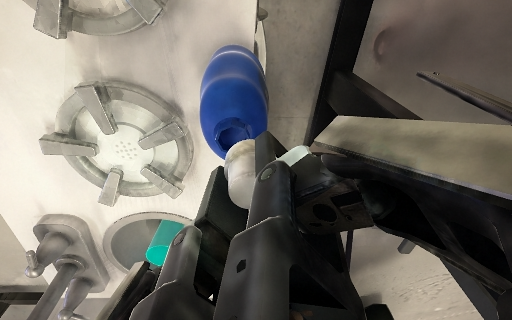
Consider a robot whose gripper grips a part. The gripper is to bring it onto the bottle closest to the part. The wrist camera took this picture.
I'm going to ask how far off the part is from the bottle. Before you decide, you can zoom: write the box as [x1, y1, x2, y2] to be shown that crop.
[170, 80, 300, 210]
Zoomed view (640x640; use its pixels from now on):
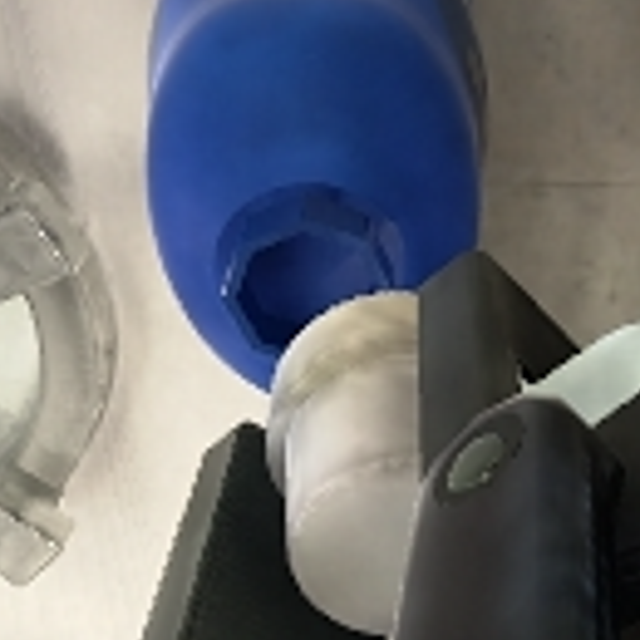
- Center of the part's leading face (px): (398, 401)
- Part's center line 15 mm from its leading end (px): (402, 495)
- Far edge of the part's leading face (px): (394, 502)
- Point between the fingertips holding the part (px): (408, 426)
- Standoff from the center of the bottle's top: 24.8 mm
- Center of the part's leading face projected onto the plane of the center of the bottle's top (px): (392, 280)
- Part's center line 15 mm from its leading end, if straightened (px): (402, 497)
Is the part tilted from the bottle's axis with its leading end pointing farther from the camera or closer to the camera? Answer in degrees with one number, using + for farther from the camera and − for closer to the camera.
1
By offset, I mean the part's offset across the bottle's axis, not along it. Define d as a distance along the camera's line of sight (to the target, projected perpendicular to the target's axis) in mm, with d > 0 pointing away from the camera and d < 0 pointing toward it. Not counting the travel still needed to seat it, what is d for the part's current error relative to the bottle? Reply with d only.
-2.3
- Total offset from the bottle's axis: 10.0 mm
